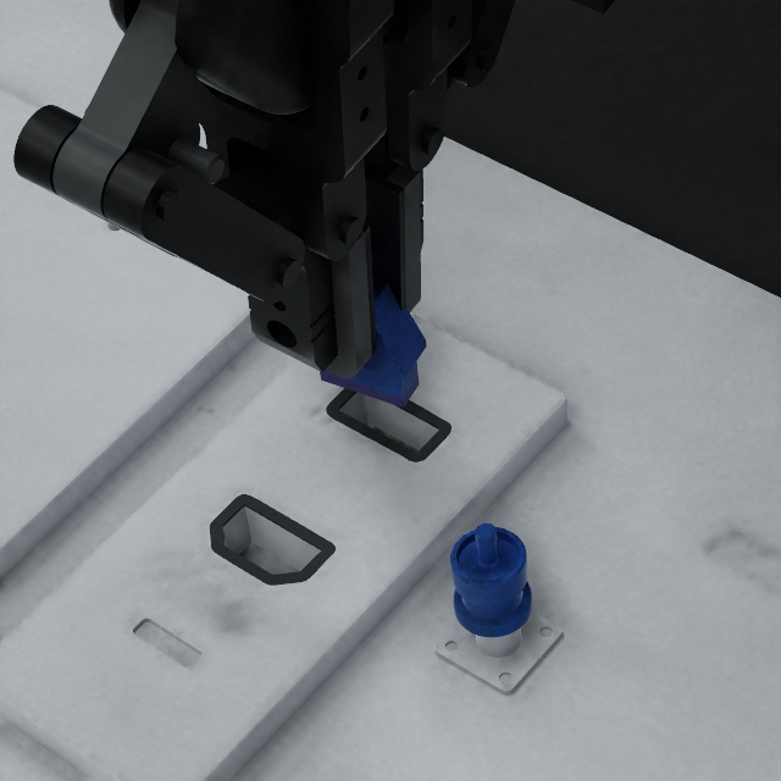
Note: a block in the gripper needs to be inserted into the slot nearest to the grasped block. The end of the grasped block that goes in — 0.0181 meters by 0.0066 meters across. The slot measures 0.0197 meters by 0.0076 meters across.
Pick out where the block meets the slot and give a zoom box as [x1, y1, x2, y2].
[250, 310, 500, 560]
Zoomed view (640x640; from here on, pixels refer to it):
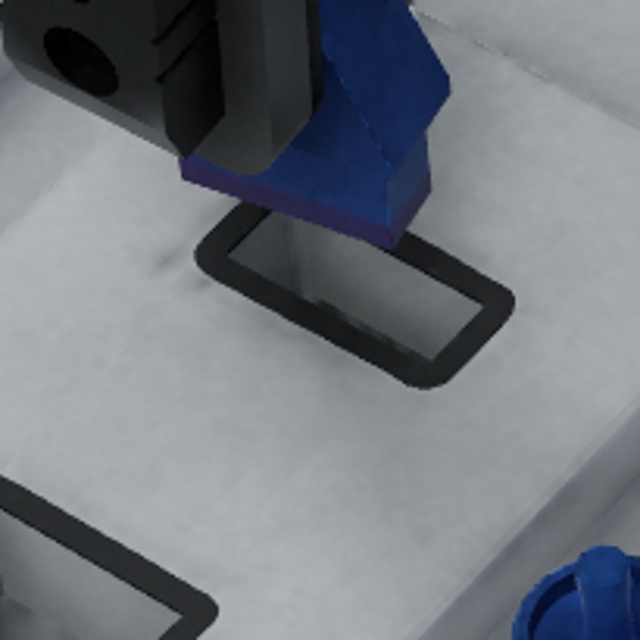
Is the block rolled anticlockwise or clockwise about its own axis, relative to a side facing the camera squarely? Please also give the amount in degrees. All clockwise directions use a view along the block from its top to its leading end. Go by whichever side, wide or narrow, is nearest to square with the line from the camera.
33.7 degrees clockwise
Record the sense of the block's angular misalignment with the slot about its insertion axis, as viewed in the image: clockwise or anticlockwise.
anticlockwise
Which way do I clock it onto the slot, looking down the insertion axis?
Clockwise
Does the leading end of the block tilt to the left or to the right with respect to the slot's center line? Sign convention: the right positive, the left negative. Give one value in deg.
+0.6
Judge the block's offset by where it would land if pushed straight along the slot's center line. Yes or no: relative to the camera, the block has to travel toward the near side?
Yes
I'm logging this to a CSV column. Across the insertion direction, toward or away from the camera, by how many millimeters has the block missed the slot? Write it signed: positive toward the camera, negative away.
-1.8
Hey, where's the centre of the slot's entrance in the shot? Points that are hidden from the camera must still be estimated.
(354, 278)
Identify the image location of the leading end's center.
(306, 185)
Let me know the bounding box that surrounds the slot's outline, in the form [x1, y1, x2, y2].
[222, 192, 488, 367]
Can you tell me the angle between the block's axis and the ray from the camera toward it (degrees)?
40.9
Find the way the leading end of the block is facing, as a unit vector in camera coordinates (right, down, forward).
[0.09, 0.65, 0.76]
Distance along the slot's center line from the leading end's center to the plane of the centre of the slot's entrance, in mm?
9.2 mm
